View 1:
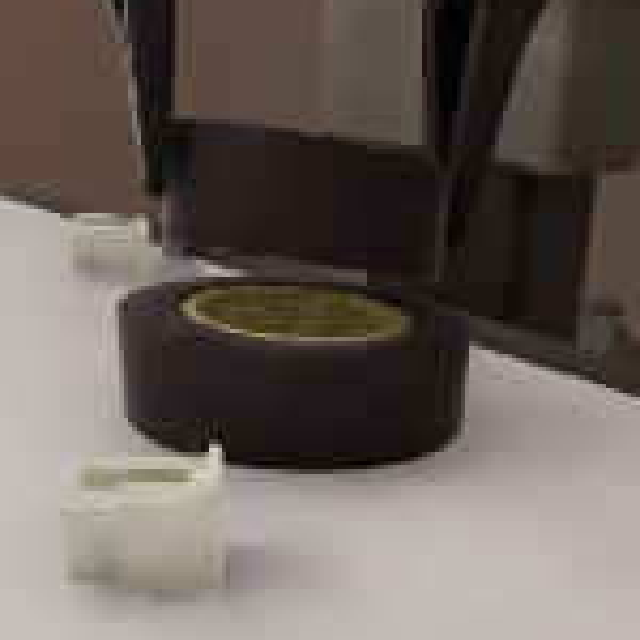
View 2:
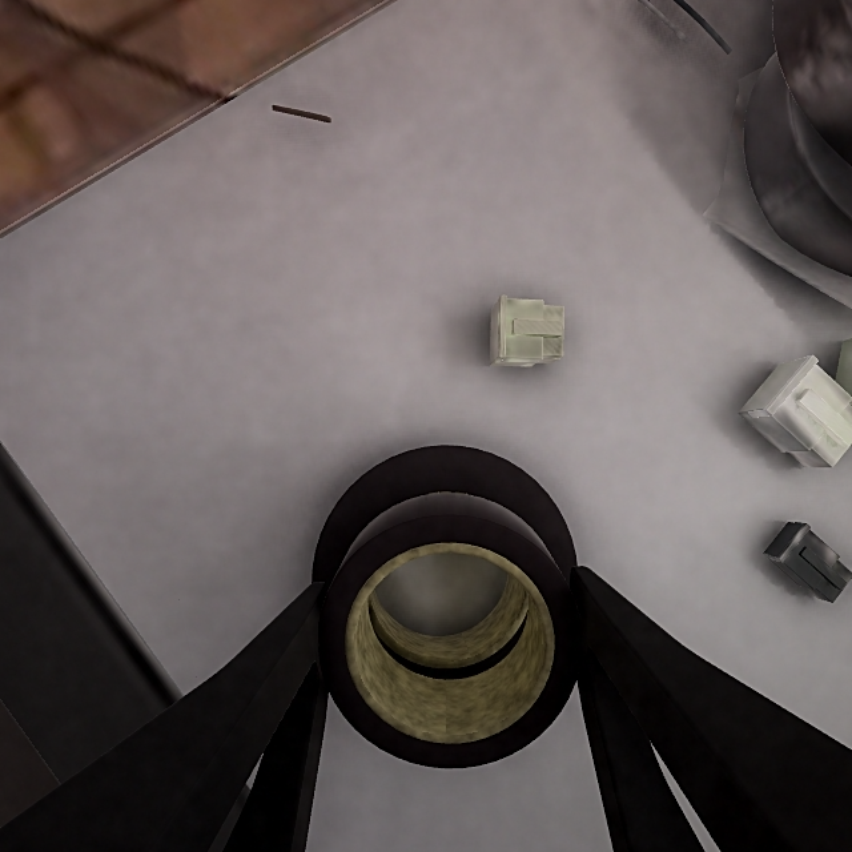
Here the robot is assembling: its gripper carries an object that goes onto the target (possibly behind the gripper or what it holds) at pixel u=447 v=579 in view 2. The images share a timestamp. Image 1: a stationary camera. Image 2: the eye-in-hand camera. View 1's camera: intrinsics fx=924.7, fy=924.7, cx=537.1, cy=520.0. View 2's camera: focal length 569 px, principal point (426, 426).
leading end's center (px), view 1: (305, 263)
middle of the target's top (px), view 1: (302, 310)
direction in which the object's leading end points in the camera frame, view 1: [-0.15, 0.96, 0.23]
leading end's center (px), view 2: (447, 602)
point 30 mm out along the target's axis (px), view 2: (464, 613)
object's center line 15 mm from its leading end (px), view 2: (448, 635)
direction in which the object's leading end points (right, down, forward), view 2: [0.03, -0.10, 0.99]
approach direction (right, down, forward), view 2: [-0.07, 0.07, 1.00]
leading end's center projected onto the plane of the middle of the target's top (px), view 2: (444, 594)
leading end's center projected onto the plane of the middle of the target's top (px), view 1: (305, 306)
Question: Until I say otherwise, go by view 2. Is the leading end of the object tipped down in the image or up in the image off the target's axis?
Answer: up
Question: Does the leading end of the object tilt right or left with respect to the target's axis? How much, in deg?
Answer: right, 5°
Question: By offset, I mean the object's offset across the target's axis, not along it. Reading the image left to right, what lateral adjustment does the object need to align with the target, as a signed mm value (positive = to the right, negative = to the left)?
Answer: +0.7 mm
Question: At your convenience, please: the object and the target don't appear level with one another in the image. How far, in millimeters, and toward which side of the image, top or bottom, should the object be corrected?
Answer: Toward the top, 3.2 mm
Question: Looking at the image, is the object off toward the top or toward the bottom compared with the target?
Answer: It's off toward the bottom of the image.
